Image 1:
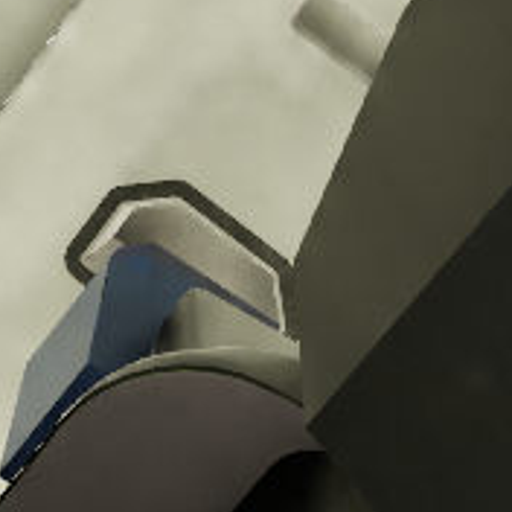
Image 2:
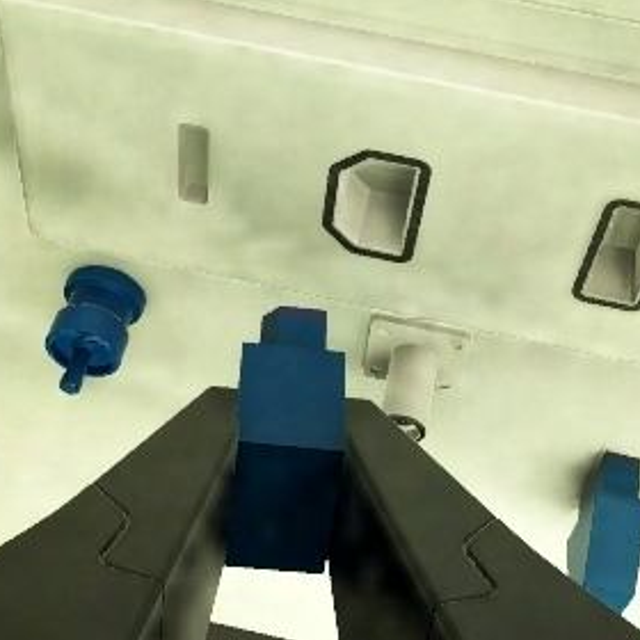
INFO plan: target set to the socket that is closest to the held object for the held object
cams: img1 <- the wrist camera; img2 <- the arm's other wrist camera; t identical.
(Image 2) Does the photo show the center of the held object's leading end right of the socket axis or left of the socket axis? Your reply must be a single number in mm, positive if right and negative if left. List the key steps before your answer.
Leading end at (288, 356), socket at (374, 206)
Gap along the axis ≈ 30.6 mm
Pushed straight in, it lands at (333, 187)
Its miss has a component of 44.2 px left
Scale that way ≈ 6.88 px/mm
Offset = 44.2 / 6.88 = 6.4 mm
=> -6.4
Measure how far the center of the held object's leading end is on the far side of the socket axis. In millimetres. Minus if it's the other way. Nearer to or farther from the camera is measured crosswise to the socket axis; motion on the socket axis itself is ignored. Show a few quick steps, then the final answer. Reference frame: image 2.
Image 2: leading end at (288, 356), socket at (374, 206)
Image 1: leading end at (189, 317), socket at (192, 280)
Let g be the gap along the axis, d the offset away from image 2's camera, and s the offset to the right in image 2
s ≈ -6.4 mm
In image 2 it looks 21.3 mm out along the axis: 0.74 g + 0.67 d + 0.02 s = 21.3
In image 1 it looks 1.9 mm across the axis (right is positive): -1.0 d + 0.01 s = 1.9
Solving: g = 30.7 mm, d = -2.0 mm
=> -2.0
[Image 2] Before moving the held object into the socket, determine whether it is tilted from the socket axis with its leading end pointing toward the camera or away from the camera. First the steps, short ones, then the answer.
If it were straight, the held object would be seen about 56° from end-on
It's seen about 41° from end-on
Its tail end leans 56 - 41 = 15° toward the camera, so its leading end points away from the camera
=> away
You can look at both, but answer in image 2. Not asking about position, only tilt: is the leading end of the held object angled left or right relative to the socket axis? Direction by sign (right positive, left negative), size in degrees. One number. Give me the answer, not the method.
-8
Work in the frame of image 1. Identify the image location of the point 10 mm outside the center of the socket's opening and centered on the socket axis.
(172, 303)
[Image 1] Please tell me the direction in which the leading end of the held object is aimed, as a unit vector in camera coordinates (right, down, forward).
[0.10, -0.46, 0.88]
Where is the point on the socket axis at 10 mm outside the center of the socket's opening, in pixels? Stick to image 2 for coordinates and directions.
(362, 258)
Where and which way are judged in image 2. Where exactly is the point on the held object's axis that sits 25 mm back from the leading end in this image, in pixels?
(281, 501)
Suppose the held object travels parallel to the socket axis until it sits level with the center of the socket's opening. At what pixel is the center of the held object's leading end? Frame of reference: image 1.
(250, 244)
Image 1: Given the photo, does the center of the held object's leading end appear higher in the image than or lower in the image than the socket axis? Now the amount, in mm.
higher, 3.7 mm
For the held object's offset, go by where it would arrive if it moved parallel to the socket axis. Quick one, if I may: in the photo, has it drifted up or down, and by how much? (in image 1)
Up, 3.7 mm
